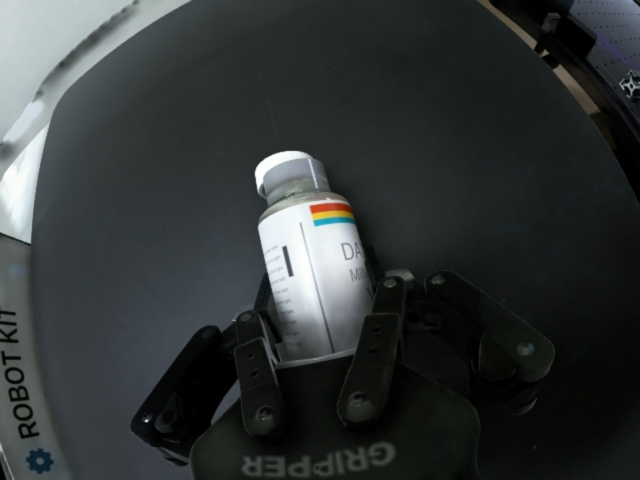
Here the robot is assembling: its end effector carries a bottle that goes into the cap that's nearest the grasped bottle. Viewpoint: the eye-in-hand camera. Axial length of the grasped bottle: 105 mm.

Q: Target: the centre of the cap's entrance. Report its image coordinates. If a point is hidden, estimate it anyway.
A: [289, 186]

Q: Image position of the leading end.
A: [293, 174]

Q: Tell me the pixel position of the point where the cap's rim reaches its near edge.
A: [285, 173]

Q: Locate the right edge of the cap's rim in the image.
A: [315, 180]

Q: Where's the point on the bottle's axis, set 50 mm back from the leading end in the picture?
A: [315, 260]

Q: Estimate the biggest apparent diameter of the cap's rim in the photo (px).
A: 55 px

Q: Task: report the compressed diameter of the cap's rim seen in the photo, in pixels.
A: 25 px

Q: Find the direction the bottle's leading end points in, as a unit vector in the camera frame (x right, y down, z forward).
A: [-0.25, -0.95, 0.19]

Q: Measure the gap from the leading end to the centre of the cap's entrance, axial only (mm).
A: 4 mm

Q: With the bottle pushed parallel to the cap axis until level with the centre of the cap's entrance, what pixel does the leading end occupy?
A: [291, 167]

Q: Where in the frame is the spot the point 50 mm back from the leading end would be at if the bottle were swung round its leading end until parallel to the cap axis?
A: [313, 259]

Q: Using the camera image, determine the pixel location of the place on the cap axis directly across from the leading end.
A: [290, 192]

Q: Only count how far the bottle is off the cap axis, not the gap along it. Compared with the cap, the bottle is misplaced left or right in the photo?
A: Right

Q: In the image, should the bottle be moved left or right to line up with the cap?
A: Left

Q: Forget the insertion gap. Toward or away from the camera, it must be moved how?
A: Away from the camera

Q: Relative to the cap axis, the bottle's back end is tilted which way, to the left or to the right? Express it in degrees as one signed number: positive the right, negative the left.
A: 1

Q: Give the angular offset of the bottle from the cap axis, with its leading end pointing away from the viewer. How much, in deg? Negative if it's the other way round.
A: -5

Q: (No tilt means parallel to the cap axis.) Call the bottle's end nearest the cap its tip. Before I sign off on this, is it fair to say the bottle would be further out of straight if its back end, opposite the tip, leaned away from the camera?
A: Yes

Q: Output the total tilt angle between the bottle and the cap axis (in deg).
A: 5 deg
